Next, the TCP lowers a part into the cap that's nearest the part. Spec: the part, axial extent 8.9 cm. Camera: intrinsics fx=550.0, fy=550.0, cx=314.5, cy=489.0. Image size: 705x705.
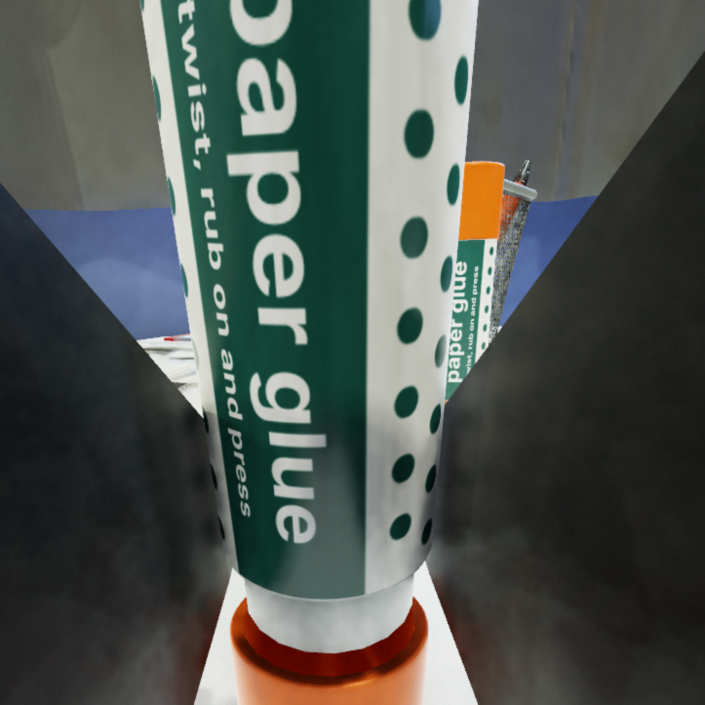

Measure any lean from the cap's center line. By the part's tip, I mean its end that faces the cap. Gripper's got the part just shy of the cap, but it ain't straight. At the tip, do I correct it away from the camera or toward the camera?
Toward

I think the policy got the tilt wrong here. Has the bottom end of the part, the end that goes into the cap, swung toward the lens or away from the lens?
away
